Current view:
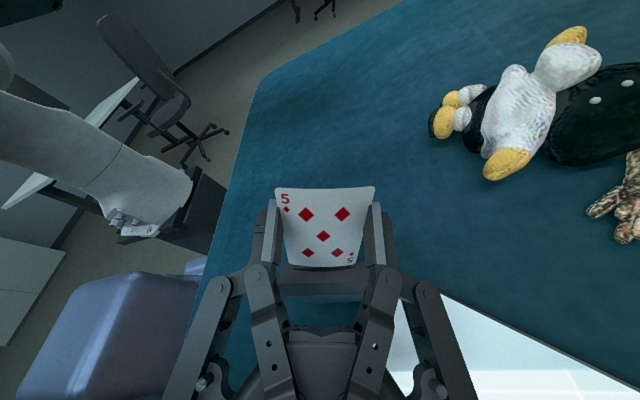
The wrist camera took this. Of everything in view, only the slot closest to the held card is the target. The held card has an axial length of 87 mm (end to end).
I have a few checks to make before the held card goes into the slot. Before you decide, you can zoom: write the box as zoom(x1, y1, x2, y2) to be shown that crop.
zoom(220, 160, 370, 310)
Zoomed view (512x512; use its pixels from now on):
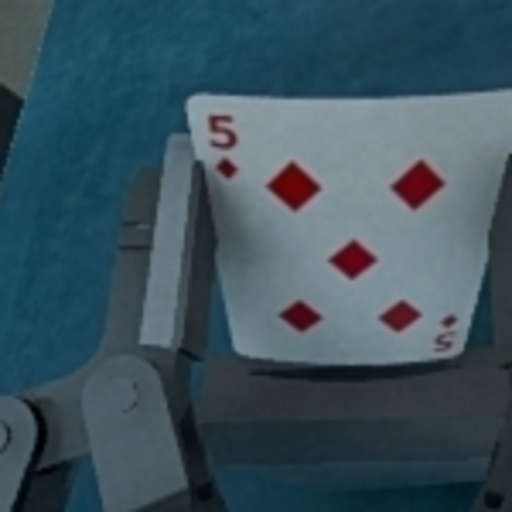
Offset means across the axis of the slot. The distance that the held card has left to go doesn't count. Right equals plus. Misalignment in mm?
-1.4 mm
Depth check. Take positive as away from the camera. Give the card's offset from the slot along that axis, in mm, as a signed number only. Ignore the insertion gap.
-2.0
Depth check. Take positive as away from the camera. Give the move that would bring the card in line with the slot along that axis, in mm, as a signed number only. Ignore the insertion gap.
+2.0
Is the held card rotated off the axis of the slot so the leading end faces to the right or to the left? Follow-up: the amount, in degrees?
4.2° left
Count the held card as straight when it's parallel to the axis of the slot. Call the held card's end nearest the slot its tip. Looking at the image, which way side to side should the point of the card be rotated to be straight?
Right
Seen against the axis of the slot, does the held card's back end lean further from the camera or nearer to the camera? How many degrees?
0.4° further
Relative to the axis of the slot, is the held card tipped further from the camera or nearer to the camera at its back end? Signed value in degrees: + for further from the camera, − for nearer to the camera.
+0.4
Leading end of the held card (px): [348, 359]
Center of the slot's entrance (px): [355, 374]
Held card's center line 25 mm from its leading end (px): [351, 304]
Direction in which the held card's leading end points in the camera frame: [-0.01, 0.70, 0.71]
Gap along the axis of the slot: 12.4 mm
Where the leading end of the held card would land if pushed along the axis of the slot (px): [351, 382]
